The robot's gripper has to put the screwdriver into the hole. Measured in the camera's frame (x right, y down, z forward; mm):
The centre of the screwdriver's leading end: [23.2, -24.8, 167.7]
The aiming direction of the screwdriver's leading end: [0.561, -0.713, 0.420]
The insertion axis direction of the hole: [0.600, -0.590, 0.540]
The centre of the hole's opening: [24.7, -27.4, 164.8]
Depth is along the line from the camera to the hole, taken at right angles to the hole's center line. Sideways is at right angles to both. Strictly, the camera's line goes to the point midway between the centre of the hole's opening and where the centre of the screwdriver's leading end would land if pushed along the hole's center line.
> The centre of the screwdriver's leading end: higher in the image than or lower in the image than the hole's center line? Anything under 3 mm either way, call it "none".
none
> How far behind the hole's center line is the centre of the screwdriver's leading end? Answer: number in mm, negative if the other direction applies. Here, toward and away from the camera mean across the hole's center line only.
4
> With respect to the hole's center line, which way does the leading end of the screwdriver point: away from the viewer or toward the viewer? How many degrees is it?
8° toward
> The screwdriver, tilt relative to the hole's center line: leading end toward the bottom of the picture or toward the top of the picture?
Up
